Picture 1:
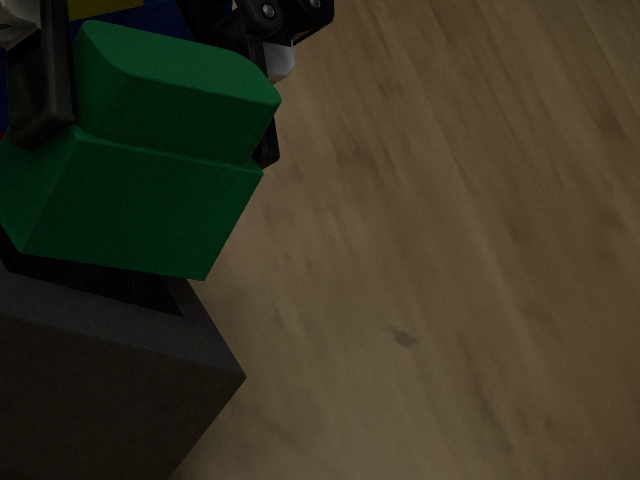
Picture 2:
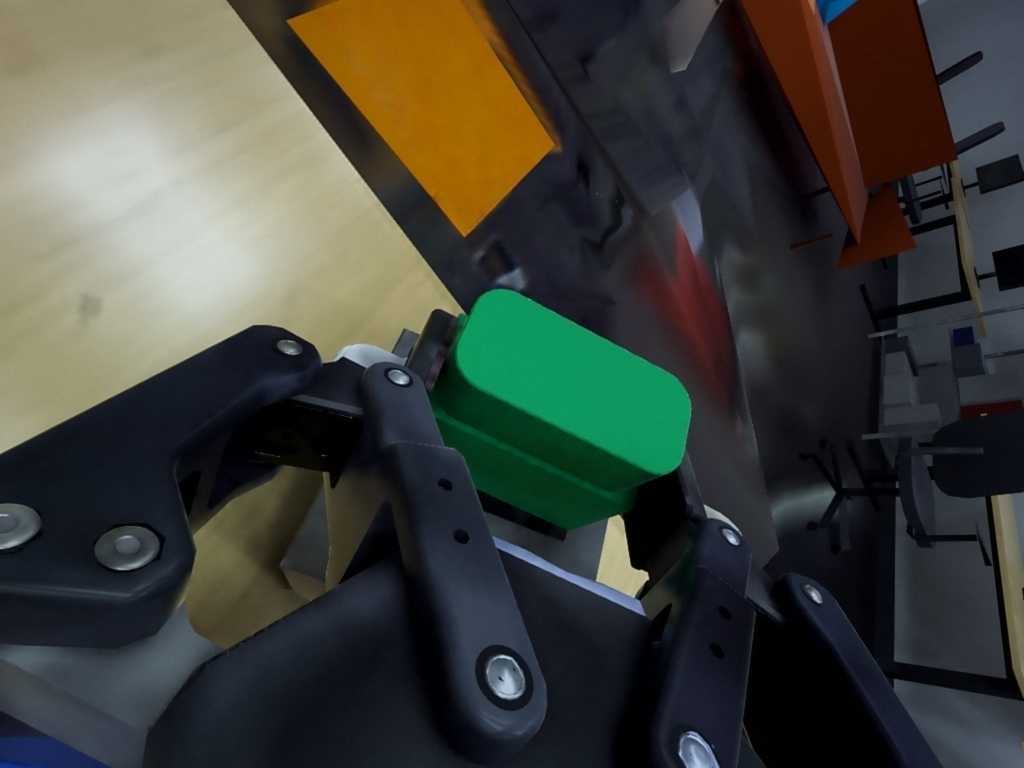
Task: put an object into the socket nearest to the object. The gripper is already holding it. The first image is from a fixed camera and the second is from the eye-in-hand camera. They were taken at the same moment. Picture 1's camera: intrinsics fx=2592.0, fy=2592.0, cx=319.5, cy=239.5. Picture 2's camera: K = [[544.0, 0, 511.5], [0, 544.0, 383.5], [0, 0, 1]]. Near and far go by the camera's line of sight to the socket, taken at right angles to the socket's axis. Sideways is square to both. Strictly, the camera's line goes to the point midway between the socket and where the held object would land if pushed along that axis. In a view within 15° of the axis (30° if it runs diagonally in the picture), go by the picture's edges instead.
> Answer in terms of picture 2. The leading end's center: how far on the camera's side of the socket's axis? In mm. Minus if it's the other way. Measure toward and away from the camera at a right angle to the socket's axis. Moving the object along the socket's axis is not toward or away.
-1.9
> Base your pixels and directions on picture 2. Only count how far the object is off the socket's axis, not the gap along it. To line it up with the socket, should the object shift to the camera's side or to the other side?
the camera's side
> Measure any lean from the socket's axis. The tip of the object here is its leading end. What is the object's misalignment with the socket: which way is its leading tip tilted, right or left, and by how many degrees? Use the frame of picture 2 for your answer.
Left, 7 degrees
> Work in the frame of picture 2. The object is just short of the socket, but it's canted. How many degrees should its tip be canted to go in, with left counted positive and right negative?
-7°
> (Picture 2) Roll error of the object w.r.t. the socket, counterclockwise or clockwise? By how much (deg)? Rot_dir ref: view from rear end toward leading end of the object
clockwise, 1 degree
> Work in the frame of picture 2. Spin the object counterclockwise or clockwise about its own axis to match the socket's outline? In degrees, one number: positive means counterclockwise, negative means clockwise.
1
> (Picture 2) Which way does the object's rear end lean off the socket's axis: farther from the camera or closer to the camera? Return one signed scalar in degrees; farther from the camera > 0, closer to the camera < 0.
-2
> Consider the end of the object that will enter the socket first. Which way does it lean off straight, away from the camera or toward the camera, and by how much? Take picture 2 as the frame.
Away from the camera, 2°
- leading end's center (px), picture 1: (92, 234)
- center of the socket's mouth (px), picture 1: (76, 257)
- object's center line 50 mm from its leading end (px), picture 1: (170, 87)
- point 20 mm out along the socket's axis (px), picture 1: (115, 204)
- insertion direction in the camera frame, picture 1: [-0.57, 0.74, 0.35]
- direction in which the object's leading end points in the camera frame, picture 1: [-0.46, 0.80, 0.39]
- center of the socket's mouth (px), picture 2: (487, 461)
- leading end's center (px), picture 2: (499, 448)
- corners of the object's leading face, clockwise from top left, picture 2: (430, 367), (594, 447), (571, 532), (390, 449)
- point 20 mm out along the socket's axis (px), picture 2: (501, 438)
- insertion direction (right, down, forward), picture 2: [-0.25, 0.47, 0.84]
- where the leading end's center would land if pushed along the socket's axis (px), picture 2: (493, 458)
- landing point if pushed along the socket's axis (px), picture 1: (74, 259)
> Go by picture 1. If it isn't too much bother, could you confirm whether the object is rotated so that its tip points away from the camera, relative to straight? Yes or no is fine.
Yes
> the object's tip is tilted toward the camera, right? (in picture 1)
no
